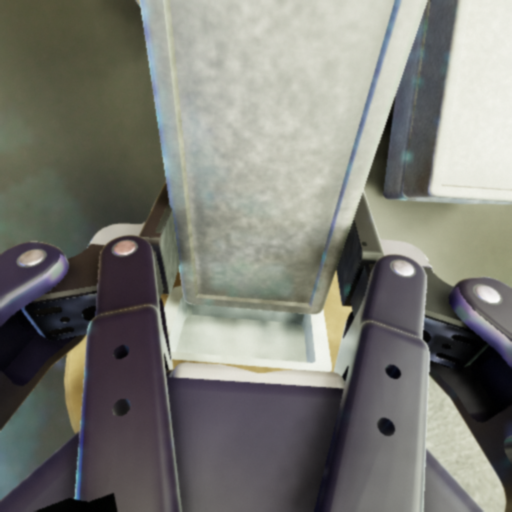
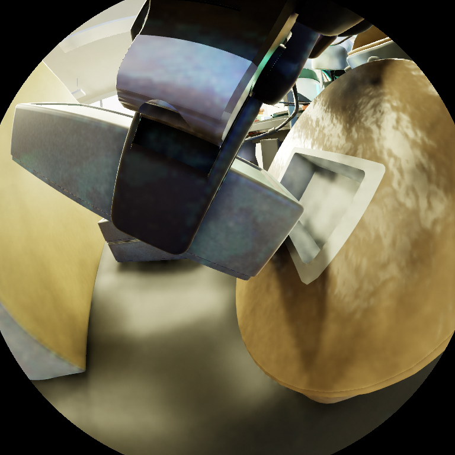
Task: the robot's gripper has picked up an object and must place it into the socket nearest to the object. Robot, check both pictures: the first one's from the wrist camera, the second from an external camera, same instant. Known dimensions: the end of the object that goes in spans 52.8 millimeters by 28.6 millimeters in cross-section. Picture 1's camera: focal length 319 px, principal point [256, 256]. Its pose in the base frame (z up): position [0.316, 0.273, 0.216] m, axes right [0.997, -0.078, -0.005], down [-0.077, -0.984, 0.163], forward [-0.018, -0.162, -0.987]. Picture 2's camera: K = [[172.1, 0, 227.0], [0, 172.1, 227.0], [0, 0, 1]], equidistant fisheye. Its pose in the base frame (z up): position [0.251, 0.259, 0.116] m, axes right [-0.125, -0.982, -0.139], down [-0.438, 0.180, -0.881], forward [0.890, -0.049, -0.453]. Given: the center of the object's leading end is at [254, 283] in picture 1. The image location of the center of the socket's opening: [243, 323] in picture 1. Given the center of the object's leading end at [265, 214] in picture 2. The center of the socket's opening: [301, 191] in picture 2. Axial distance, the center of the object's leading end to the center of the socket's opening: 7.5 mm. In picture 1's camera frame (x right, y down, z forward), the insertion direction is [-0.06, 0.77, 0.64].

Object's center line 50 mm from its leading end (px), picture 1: [264, 174]
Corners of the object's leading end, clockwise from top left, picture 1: [199, 255], [314, 265], [319, 316], [185, 305]
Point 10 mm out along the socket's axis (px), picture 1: [244, 306]
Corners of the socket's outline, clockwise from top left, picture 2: [294, 152], [367, 171], [305, 269], [270, 201]
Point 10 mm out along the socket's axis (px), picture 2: [278, 179]
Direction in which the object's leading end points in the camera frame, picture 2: [0.90, 0.40, 0.18]
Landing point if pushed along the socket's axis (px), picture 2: [280, 221]
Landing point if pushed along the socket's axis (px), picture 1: [253, 296]
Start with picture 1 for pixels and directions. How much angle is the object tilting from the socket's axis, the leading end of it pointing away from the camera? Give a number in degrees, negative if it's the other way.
4
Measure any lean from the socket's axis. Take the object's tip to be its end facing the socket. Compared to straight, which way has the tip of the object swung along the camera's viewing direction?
Away from the camera
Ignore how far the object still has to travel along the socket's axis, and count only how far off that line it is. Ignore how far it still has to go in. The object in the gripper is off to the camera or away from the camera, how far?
Away from the camera, 15 mm.
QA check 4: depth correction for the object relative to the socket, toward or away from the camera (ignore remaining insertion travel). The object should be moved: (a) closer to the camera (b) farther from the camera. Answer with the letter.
a
